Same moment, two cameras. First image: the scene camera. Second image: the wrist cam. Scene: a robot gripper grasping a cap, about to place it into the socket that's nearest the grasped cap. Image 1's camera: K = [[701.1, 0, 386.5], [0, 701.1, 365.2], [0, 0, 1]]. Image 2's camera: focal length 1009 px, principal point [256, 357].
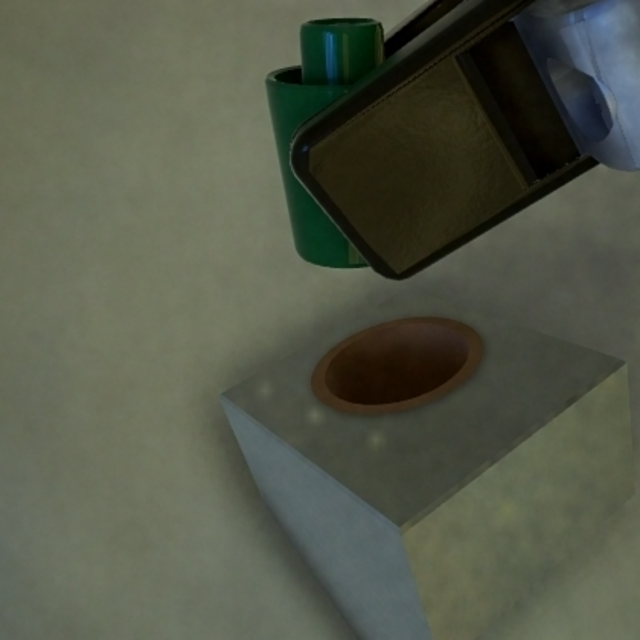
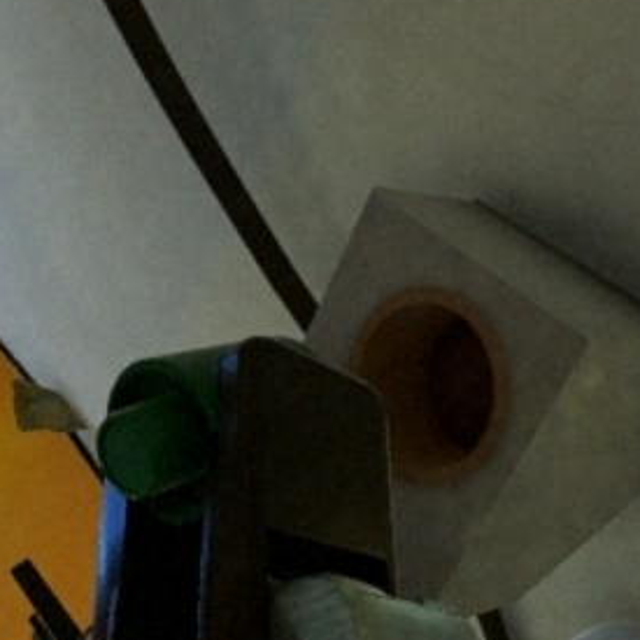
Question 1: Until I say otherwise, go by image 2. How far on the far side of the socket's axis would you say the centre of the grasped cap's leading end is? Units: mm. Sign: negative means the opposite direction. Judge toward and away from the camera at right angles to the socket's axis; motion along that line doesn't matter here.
4.6

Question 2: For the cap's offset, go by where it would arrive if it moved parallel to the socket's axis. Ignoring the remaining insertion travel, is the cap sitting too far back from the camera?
Yes.

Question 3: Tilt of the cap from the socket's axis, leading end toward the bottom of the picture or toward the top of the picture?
Up

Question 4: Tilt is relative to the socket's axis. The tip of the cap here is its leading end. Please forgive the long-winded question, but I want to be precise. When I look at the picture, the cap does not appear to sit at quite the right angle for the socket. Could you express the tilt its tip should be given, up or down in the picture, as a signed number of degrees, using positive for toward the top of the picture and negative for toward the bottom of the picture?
-12°

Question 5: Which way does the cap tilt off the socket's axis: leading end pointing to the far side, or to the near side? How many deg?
Far side, 3°
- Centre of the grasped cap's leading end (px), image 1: [352, 246]
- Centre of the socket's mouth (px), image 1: [395, 360]
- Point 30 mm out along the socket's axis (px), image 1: [346, 176]
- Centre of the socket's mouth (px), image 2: [422, 386]
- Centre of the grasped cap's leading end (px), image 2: [287, 395]
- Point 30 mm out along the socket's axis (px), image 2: [265, 396]
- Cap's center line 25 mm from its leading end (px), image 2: [141, 450]
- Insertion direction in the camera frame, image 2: [0.73, -0.02, 0.69]
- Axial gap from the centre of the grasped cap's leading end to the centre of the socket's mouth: 21.7 mm
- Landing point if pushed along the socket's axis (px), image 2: [395, 388]
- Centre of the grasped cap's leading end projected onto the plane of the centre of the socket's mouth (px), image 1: [388, 377]

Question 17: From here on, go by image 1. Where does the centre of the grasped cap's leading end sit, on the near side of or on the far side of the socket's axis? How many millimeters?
Near side, 4.3 mm

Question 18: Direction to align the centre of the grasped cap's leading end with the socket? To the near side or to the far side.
Far side
